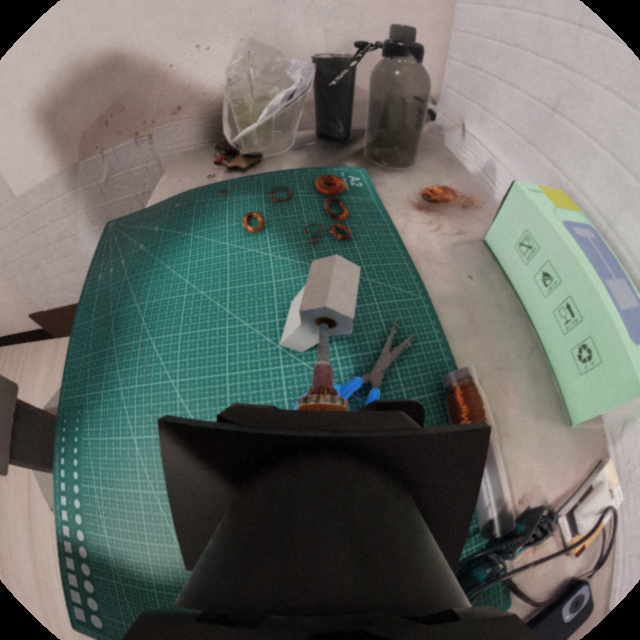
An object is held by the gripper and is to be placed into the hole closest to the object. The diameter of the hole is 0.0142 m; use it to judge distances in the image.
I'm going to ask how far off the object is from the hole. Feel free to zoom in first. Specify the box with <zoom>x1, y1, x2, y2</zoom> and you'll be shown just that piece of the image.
<zoom>260, 290, 380, 410</zoom>
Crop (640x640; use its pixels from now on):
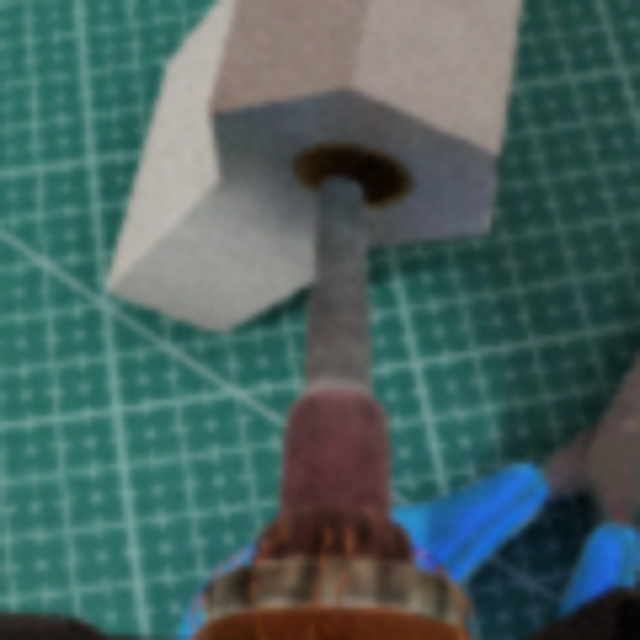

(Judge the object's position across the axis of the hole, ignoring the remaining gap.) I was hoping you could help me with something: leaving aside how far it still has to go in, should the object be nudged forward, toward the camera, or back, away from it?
back

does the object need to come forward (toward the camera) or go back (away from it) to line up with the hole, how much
back, 6 mm

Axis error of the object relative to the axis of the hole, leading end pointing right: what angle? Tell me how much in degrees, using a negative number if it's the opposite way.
-9

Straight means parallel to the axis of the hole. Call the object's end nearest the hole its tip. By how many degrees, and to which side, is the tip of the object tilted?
9° to the left
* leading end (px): (340, 186)
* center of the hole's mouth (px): (352, 176)
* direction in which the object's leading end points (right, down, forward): [0.02, -0.87, 0.50]
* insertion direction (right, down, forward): [0.18, -0.85, 0.50]
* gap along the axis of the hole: 0.005 m
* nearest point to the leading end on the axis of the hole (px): (346, 208)
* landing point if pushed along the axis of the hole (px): (347, 154)
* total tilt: 9 degrees
